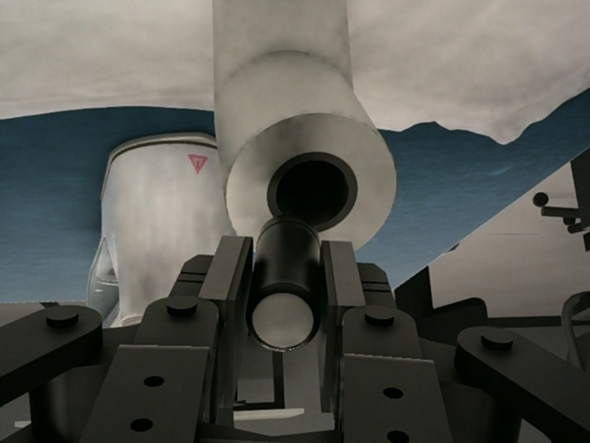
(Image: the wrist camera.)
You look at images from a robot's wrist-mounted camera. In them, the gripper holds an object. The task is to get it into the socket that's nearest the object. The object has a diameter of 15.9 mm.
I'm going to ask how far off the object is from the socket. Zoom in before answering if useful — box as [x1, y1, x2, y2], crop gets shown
[100, 10, 460, 370]
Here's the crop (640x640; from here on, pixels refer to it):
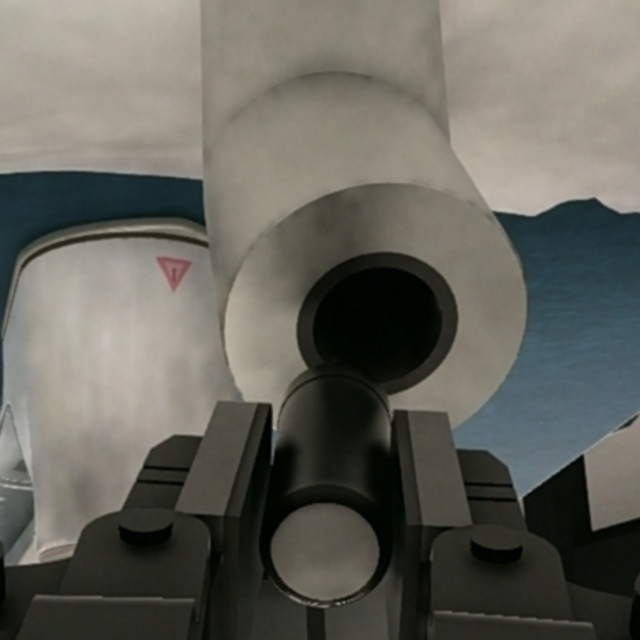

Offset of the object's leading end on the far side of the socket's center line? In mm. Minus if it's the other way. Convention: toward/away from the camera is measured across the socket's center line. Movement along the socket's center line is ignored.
6.9

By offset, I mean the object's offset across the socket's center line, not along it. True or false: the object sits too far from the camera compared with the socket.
True

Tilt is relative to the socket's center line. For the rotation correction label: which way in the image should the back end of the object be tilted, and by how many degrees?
Right, 6°

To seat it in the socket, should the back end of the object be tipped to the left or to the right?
right

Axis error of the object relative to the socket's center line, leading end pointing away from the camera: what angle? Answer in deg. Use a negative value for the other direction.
15

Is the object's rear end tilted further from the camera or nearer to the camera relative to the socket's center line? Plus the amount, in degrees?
15° nearer

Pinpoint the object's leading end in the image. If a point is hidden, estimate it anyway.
(335, 414)

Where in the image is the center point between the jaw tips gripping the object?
(327, 498)

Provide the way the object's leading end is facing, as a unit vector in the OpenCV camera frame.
[0.02, -0.31, 0.95]

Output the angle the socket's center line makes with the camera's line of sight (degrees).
30

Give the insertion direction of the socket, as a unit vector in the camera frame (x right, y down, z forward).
[-0.15, -0.50, 0.85]

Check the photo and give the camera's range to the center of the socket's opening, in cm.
18.2 cm

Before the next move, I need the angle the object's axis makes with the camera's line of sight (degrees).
20

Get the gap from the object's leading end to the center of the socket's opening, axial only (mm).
8.4

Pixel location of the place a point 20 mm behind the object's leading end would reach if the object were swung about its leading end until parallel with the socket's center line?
(357, 496)

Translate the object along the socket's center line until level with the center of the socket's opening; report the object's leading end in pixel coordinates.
(327, 384)

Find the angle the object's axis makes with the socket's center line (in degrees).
16
